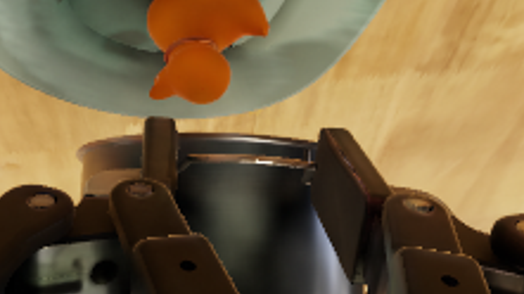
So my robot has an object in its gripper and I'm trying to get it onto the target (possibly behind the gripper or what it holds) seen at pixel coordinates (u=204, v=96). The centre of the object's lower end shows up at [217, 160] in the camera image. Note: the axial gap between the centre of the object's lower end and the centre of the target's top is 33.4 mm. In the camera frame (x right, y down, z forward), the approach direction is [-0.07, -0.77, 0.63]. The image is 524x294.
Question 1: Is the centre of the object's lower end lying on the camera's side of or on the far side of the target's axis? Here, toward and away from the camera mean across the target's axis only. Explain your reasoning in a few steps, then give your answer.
Leading end at [217, 160], target at [204, 96]
Gap along the axis ≈ 33.4 mm
Pushed straight on, it lands at [204, 82]
Its miss has a component of 13.9 px towards the camera
Scale that way ≈ 1.58 px/mm
Offset = 13.9 / 1.58 = 8.8 mm
Final answer: camera's side

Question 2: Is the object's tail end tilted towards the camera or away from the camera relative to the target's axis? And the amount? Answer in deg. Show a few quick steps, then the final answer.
If it were straight, the object would be seen about 60° from end-on
It's seen about 81° from end-on
Its tail end leans 81 - 60 = 21° away from the camera, so its leading end points towards the camera
Final answer: away, 21°

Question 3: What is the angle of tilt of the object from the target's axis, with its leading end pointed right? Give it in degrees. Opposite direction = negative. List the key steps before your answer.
Leading end at [217, 160]
20 mm back along its center line: [216, 220]
If it were straight, that would be at [227, 214]
The difference has a component of 11.4 px left
At about 3.1 px/mm, that's 11.4 / 3.1 = 3.7 mm
Its tail end leans asin(3.7 / 20) = 11° that way, so its leading end points right
Final answer: 11

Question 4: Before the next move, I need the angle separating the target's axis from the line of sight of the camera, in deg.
54°

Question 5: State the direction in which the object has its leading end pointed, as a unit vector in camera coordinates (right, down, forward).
[0.05, -0.95, 0.30]

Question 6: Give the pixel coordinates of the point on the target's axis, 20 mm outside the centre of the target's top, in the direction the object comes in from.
[211, 140]
